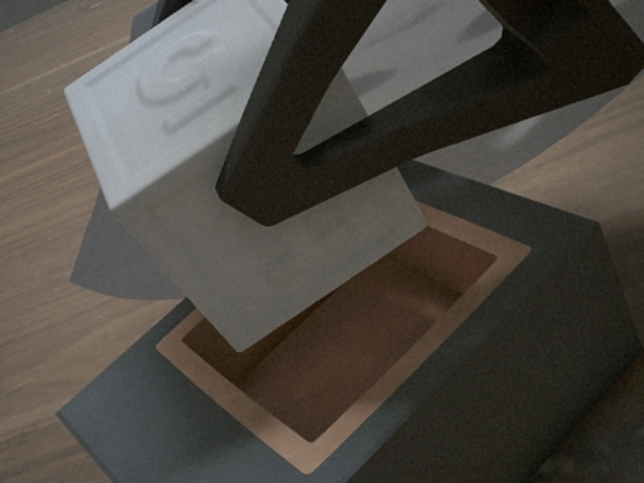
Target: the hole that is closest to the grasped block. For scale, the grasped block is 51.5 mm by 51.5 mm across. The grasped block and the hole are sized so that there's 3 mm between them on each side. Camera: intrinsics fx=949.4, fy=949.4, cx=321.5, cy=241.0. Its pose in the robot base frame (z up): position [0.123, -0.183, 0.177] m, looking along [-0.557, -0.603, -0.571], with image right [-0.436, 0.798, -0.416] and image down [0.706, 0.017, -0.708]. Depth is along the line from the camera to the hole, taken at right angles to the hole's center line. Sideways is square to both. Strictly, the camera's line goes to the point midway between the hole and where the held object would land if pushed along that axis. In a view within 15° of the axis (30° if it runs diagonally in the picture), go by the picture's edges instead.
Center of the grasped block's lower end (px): x=294, y=228
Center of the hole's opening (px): x=329, y=301
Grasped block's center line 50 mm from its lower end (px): x=188, y=78
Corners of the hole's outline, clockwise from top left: x=178, y=340, x=343, y=191, x=501, y=256, x=311, y=446
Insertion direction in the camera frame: [0.42, 0.71, 0.57]
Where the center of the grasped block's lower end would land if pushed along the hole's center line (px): x=310, y=254
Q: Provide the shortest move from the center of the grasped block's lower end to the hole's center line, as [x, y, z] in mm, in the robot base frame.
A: [14.4, 13.6, 0.0]
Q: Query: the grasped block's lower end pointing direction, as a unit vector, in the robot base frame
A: [-0.13, -0.07, -0.99]
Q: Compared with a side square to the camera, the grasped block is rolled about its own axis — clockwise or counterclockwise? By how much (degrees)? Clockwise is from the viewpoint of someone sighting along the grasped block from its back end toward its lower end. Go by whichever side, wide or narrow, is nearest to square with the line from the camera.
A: Clockwise, 1.7°
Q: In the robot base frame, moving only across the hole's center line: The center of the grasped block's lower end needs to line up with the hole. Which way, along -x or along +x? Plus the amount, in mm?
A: +x, 14 mm
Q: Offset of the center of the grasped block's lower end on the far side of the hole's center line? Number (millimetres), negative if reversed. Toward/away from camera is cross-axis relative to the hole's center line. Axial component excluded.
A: +20
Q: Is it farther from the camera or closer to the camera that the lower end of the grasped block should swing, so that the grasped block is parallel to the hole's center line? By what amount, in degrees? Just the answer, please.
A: Closer, 7.8°
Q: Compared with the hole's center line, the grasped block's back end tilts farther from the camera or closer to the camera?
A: Closer
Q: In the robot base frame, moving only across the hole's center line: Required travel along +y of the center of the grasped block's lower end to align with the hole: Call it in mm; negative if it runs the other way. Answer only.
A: +14
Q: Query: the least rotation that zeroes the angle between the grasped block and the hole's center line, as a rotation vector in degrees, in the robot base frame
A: [4, -8, 0]
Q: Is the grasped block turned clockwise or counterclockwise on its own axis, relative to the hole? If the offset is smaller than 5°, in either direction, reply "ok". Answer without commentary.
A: Clockwise
